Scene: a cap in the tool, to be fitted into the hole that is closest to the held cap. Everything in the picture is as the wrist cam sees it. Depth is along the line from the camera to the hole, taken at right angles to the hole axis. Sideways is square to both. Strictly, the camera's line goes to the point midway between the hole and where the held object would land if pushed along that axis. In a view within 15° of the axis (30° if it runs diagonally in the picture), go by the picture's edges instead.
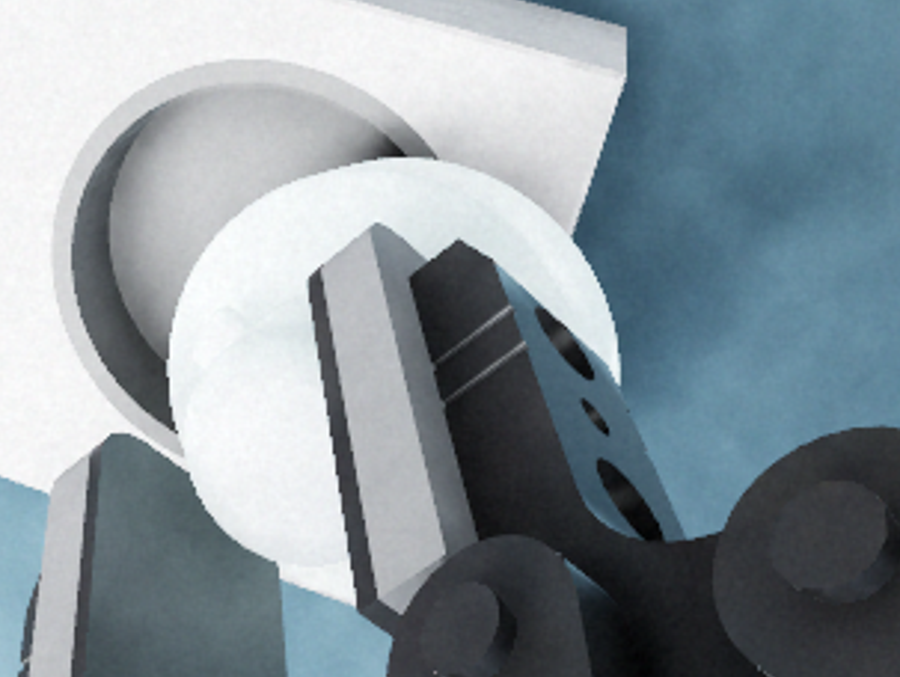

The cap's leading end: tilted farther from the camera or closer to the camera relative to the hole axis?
farther

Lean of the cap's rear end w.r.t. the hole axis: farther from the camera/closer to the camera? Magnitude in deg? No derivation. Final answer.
3° closer

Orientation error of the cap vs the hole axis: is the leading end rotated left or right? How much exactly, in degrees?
10° right

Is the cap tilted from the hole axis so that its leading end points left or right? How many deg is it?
10° right
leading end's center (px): (409, 360)
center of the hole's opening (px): (255, 279)
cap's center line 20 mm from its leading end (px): (347, 407)
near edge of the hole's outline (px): (353, 111)
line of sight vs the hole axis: 23°
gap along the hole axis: 5.9 mm
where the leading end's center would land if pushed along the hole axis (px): (417, 340)
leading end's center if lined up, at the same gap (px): (241, 295)
